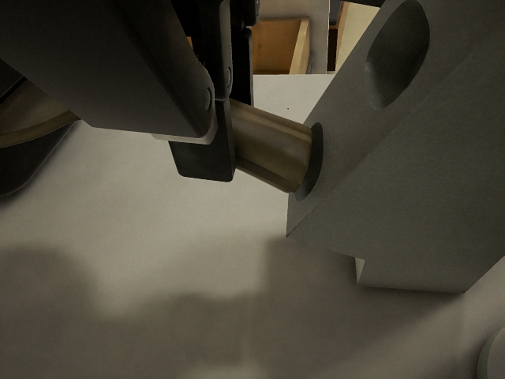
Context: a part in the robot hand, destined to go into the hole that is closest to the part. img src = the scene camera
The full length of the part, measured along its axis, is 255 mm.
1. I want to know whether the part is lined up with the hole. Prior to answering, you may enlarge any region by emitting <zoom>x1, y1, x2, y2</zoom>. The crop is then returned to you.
<zoom>230, 100, 390, 260</zoom>
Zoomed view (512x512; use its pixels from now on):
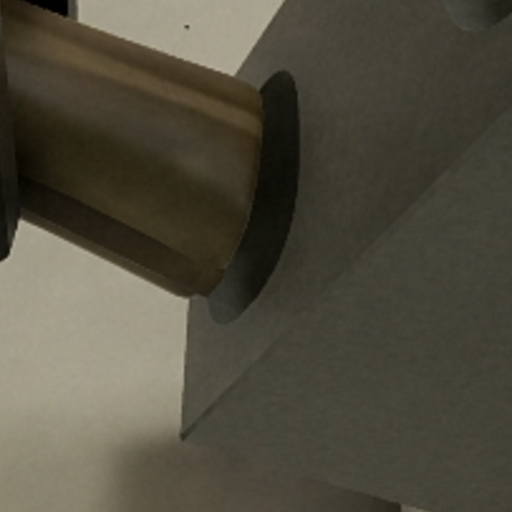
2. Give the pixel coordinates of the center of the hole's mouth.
[250, 195]
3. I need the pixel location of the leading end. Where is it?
[229, 194]
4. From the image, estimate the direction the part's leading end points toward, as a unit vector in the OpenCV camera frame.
[0.92, 0.35, 0.18]
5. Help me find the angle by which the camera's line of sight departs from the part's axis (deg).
74°
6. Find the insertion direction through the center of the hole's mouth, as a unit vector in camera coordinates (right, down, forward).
[0.93, 0.29, 0.21]
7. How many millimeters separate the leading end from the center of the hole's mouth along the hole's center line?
4.3 mm
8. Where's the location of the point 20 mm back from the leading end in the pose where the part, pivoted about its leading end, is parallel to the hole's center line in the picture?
[90, 146]
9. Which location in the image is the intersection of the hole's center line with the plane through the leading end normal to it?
[222, 185]
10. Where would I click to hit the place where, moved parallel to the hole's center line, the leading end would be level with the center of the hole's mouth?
[257, 204]
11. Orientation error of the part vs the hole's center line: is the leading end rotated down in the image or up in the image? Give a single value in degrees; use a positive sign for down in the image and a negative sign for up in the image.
4
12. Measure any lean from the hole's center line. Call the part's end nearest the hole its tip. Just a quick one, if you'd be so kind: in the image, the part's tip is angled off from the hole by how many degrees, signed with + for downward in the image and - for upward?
+4°
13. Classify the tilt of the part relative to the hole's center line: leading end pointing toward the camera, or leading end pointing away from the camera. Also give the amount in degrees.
toward, 2°
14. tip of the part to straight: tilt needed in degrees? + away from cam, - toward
+2°
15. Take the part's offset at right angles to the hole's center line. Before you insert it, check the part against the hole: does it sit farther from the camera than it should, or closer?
Closer
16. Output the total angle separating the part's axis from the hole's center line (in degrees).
4°
